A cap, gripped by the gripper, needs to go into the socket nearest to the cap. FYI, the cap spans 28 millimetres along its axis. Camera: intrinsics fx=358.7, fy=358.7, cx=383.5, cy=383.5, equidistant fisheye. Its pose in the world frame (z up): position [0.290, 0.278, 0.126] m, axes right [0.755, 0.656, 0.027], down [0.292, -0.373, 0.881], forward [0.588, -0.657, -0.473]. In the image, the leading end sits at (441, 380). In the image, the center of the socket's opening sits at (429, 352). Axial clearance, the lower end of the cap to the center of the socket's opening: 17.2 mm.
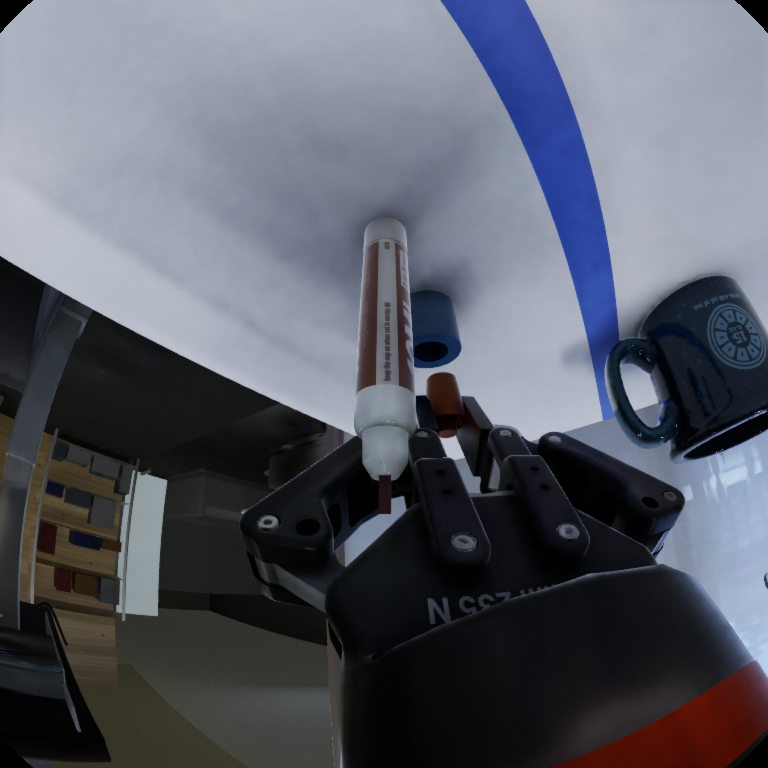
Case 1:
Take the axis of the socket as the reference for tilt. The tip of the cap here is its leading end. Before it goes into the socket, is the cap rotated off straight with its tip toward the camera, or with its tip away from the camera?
It's rotated with its tip away from the camera.
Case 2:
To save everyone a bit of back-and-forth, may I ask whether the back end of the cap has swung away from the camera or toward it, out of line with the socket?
Toward
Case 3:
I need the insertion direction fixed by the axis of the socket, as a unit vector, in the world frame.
[0.00, 0.00, -1.00]
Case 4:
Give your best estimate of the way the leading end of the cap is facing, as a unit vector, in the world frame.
[0.06, -0.05, -1.00]
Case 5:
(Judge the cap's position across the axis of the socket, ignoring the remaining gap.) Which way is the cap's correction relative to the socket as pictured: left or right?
Left
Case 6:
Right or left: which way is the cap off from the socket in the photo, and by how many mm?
Right, 4.1 mm
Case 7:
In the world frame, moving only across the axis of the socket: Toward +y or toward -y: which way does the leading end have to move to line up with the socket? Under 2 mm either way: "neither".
-y
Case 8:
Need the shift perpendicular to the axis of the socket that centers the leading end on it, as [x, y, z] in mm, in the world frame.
[-2.3, -3.4, 0.0]
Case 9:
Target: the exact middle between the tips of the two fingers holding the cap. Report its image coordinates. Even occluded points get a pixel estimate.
(442, 415)
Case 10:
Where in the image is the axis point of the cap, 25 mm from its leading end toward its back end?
(446, 427)
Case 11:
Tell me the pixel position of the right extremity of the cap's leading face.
(456, 378)
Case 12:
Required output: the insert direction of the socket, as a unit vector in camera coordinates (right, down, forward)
[-0.03, -0.88, 0.47]
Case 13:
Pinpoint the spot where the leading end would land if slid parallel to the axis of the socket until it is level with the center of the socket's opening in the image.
(437, 350)
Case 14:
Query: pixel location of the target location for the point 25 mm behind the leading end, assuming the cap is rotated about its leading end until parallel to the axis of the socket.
(446, 429)
